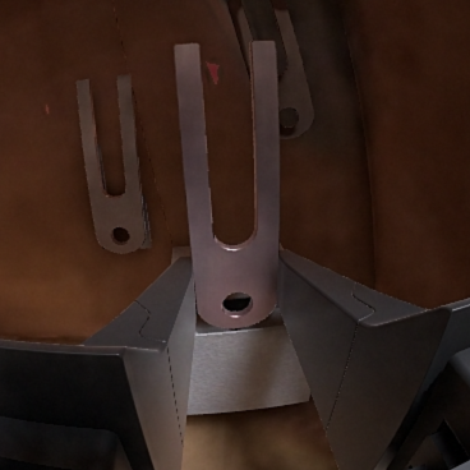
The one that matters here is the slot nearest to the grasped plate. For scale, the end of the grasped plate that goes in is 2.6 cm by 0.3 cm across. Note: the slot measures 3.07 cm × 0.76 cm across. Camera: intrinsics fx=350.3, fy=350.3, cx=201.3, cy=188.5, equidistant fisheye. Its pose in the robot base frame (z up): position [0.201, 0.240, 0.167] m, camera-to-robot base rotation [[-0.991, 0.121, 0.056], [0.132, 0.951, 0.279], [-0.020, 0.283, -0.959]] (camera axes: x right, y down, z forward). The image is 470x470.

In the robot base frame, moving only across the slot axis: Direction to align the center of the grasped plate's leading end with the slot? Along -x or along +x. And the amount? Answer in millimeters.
+x, 1.4 mm

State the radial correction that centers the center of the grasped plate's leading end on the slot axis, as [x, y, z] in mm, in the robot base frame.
[1.4, -0.1, -13.4]

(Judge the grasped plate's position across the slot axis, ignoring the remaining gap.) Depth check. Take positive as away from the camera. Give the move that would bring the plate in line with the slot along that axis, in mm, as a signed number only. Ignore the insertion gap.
+13.4

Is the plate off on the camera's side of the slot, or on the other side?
the camera's side

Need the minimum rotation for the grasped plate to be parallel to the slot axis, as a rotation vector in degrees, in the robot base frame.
[1, 0, 1]

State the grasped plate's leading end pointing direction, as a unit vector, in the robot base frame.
[0.06, 1.00, -0.01]

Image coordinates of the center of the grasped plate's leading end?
(237, 326)

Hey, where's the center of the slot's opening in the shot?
(230, 305)

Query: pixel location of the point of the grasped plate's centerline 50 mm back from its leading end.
(232, 180)

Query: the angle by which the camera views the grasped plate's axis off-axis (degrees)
50°

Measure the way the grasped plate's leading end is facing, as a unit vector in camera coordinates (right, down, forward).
[0.07, 0.95, 0.29]

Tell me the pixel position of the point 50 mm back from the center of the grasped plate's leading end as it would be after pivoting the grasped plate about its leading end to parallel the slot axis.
(230, 179)

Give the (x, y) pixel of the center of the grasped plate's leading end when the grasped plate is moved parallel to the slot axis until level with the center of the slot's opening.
(237, 328)

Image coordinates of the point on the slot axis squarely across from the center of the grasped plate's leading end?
(230, 303)
